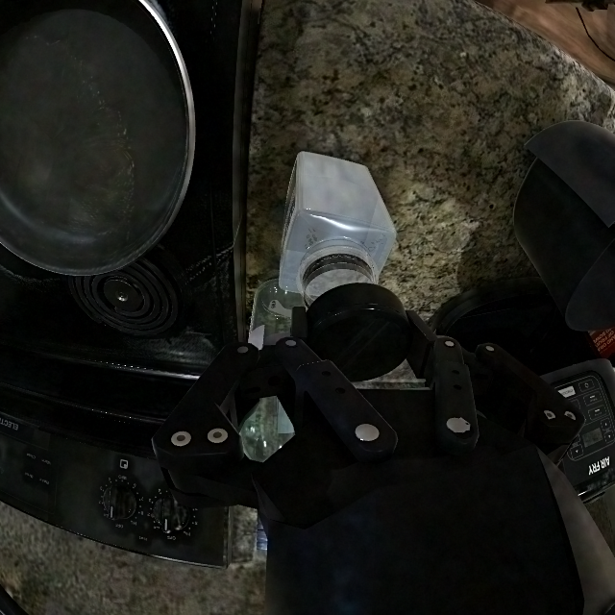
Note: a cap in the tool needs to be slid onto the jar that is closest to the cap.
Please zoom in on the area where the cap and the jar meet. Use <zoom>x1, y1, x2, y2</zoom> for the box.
<zoom>250, 180, 450, 380</zoom>
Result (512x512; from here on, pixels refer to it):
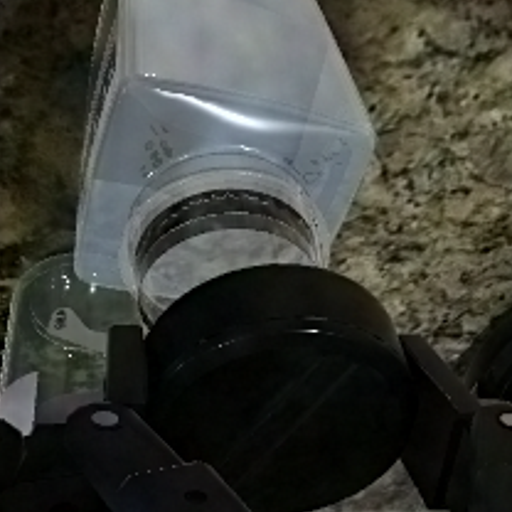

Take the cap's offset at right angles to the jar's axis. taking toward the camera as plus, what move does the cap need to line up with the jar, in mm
-13 mm

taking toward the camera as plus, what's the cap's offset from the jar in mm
+13 mm
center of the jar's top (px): [230, 300]
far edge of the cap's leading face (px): [278, 451]
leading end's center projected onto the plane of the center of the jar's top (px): [252, 259]
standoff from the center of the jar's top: 34 mm
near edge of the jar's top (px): [218, 224]
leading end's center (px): [269, 368]

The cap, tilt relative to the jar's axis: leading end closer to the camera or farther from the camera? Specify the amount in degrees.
farther, 6°

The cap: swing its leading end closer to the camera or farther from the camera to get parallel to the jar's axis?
closer
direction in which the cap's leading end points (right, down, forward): [-0.01, -0.65, 0.76]

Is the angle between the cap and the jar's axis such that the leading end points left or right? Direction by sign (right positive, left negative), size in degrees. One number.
-1
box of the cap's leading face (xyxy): [138, 261, 396, 453]
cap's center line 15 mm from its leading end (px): [278, 421]

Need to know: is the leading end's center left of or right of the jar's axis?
right

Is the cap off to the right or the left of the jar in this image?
The right
